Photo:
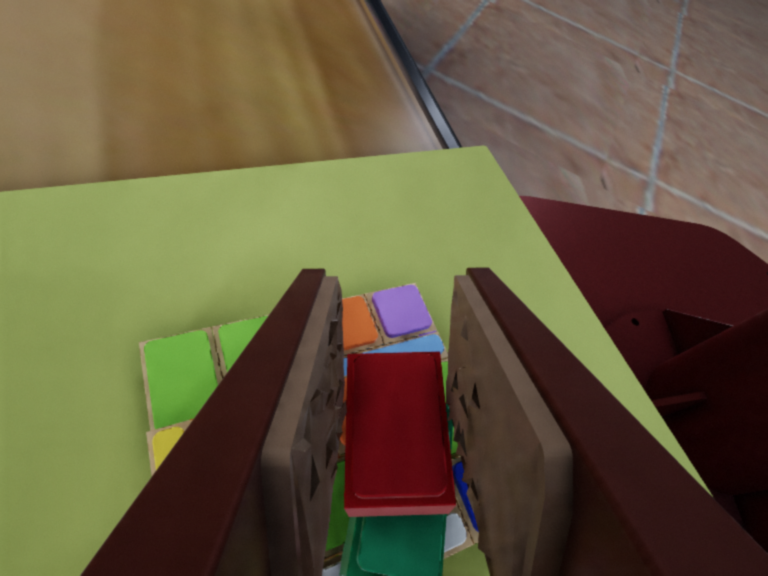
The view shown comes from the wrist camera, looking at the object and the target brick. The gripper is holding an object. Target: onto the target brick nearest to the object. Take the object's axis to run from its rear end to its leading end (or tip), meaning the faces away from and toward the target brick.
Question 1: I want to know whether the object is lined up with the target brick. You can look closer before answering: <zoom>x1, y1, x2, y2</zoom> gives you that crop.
<zoom>210, 216, 570, 576</zoom>
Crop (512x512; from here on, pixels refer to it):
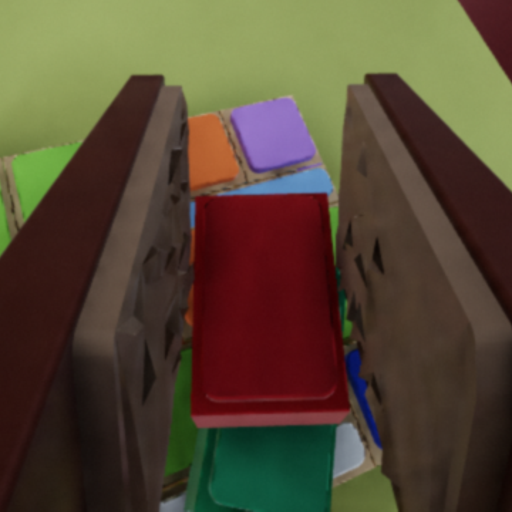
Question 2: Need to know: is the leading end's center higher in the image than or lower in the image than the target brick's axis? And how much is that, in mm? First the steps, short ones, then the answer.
Leading end at [264, 317], target brick at [284, 373]
Gap along the axis ≈ 4.5 mm
Pushed straight on, it lands at [255, 325]
Its miss has a component of 46.3 px toward the top of the picture
Scale that way ≈ 8.37 px/mm
Offset = 46.3 / 8.37 = 5.5 mm
Answer: Higher, 5.5 mm
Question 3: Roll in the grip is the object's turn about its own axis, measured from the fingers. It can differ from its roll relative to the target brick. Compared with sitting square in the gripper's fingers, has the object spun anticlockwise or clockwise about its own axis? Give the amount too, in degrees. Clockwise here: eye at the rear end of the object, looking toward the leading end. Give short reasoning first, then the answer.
Across its leading end, its midline runs from [199, 318] to [329, 315]
Square in the fingers, that would run from [199, 317] to [329, 316]
So it's rolled about 1° anticlockwise
Answer: Anticlockwise, 1 deg
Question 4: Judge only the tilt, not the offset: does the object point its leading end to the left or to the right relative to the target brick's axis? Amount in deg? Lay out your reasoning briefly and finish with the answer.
Leading end at [264, 317]
10 mm back along its center line: [265, 292]
If it were straight, that would be at [286, 294]
The difference has a component of 20.0 px to the left
At about 8.92 px/mm, that's 20.0 / 8.92 = 2.2 mm
Its rear end leans asin(2.2 / 10) = 13° that way, so its leading end points to the right
Answer: Right, 13 deg
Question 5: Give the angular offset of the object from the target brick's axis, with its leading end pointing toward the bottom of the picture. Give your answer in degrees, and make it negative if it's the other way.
1
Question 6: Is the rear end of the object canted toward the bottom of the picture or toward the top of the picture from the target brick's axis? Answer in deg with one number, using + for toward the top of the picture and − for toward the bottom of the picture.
1
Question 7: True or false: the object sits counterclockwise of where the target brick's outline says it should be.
True.
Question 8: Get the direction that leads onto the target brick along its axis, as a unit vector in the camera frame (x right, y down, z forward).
[-0.22, 0.52, 0.83]
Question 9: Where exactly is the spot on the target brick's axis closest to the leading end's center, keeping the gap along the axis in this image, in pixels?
[294, 366]
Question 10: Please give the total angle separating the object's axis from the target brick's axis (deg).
13 deg
